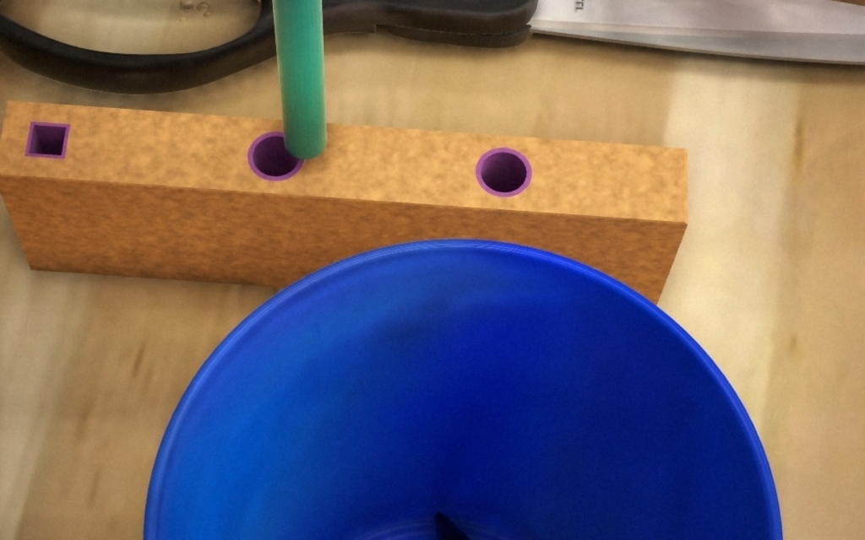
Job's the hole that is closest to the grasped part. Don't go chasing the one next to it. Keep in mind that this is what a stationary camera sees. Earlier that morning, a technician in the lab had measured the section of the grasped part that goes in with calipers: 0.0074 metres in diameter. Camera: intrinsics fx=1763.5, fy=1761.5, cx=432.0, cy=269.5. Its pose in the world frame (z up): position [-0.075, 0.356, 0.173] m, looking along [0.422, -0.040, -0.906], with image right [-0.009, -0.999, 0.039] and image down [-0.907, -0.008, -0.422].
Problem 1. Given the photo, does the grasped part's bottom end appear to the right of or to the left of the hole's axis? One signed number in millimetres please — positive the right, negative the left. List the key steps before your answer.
Lower end at [305, 145], hole at [275, 156]
Gap along the axis ≈ 2.7 mm
Pushed straight in, it lands at [306, 152]
Its miss has a component of 30.3 px to the right
Scale that way ≈ 5.73 px/mm
Offset = 30.3 / 5.73 = 5.3 mm
=> 5.3

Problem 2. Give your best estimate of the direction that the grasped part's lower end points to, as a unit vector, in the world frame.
[0.01, 0.00, -1.00]

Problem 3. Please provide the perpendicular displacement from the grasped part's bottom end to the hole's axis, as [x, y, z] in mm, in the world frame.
[-0.8, 5.2, 0.0]

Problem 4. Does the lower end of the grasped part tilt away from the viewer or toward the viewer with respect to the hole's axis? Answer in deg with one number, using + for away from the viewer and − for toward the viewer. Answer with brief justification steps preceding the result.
Lower end at [305, 145]
30 mm back along its center line: [300, 54]
If it were straight, that would be at [300, 53]
The difference has a component of 1.4 px toward the viewer
At about 5.39 px/mm, that's 1.4 / 5.39 = 0.3 mm
Its top leans asin(0.3 / 30) = 1° that way, so its lower end points away from the viewer
=> 1

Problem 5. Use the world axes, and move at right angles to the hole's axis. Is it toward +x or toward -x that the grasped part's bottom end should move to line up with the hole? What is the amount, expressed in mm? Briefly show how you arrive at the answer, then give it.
Move to the right ≈ -5.3 mm, along [0.08, -1.00, 0.00]
Move away from the viewer ≈ -0.3 mm, along [1.00, 0.08, 0.00]
x: -5.3 × 0.08 + -0.3 × 1.0 = -0.7 mm
=> 0.7 mm -x

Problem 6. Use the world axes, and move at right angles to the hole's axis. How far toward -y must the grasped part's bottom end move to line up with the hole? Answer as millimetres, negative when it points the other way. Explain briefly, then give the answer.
Move to the right ≈ -5.3 mm, along [0.08, -1.00, 0.00]
Move away from the viewer ≈ -0.3 mm, along [1.00, 0.08, 0.00]
y: -5.3 × -1.0 + -0.3 × 0.08 = 5.3 mm
=> -5.3

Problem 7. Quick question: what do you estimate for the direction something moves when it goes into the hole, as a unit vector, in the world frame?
[0.00, 0.00, -1.00]

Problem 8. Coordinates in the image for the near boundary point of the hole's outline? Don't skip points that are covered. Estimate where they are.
[277, 176]

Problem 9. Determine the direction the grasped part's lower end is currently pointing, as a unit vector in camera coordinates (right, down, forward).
[-0.04, 0.41, 0.91]

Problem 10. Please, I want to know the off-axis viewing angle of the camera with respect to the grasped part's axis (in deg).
29
